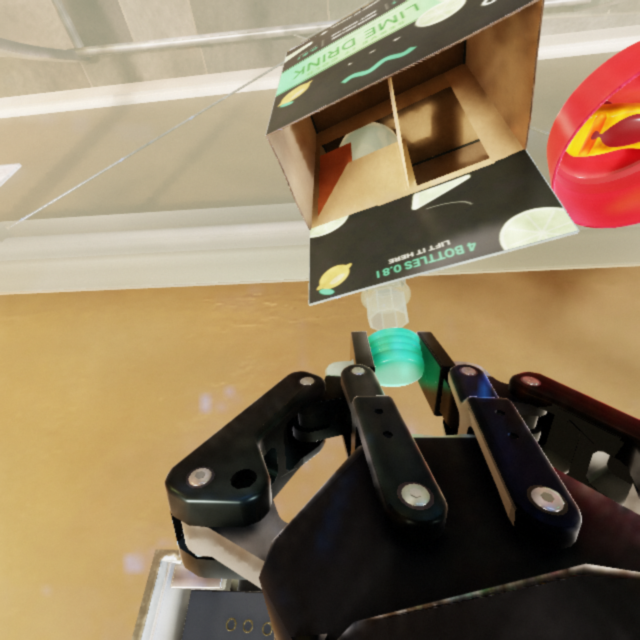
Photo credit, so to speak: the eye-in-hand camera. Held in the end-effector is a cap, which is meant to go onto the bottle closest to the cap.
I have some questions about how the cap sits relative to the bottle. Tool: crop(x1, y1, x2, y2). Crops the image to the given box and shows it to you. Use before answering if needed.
crop(340, 300, 450, 410)
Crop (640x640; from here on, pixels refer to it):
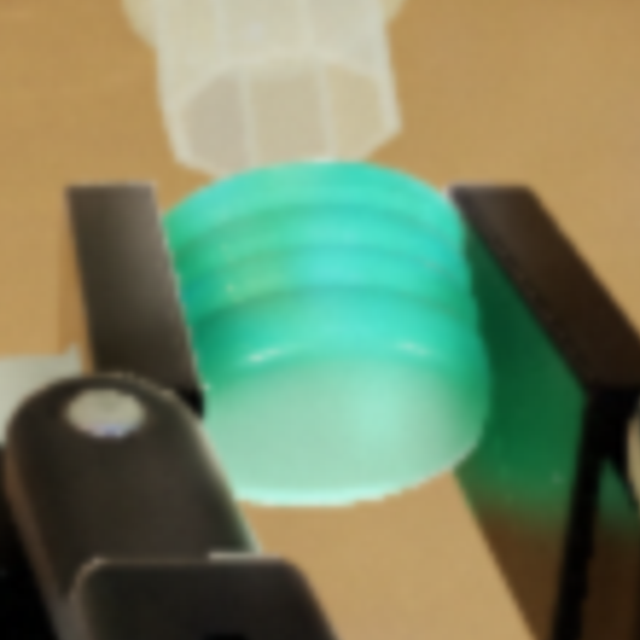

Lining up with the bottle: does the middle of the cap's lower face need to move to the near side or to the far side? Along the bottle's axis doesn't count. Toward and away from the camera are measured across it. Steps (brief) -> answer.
Leading end at [298, 249], bottle at [281, 119]
Gap along the axis ≈ 14.2 mm
Pushed straight on, it lands at [282, 108]
Its miss has a component of 10.9 px to the near side
Scale that way ≈ 7.06 px/mm
Offset = 10.9 / 7.06 = 1.5 mm
Final answer: Far side

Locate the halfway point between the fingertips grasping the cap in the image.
[291, 288]

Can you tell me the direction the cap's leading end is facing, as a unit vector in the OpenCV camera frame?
[0.00, -0.79, 0.61]

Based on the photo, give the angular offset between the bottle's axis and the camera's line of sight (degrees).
53 degrees

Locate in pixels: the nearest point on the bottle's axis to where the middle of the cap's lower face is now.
[298, 259]
